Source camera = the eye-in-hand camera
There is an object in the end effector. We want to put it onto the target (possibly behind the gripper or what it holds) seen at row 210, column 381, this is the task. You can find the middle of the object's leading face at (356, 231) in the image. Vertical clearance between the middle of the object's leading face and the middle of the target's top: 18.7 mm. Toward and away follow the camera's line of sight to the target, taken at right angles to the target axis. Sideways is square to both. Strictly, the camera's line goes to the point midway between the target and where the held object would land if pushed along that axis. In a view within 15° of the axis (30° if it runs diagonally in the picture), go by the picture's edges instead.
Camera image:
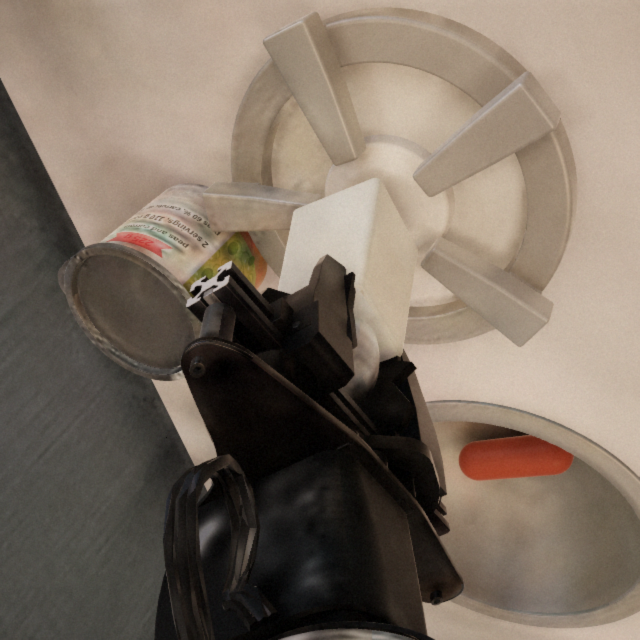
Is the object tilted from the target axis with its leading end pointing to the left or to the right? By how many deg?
Left, 15°

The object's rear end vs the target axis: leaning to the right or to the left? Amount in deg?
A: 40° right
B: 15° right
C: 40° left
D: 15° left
B

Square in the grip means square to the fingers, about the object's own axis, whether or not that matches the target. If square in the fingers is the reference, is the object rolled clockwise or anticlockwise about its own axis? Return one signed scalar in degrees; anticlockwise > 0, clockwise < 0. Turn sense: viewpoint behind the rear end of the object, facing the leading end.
-5

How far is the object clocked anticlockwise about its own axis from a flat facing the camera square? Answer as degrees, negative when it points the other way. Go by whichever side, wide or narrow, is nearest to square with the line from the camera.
35

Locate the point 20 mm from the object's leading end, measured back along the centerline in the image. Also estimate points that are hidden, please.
(350, 266)

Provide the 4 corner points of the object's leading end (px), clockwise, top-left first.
(290, 210), (379, 174), (420, 253), (335, 282)

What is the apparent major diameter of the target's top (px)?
97 px

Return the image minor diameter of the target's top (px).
81 px

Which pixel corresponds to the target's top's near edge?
(406, 175)

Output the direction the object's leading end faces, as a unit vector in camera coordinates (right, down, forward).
[0.14, -0.65, 0.75]

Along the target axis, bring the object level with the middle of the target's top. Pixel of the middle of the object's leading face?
(374, 207)
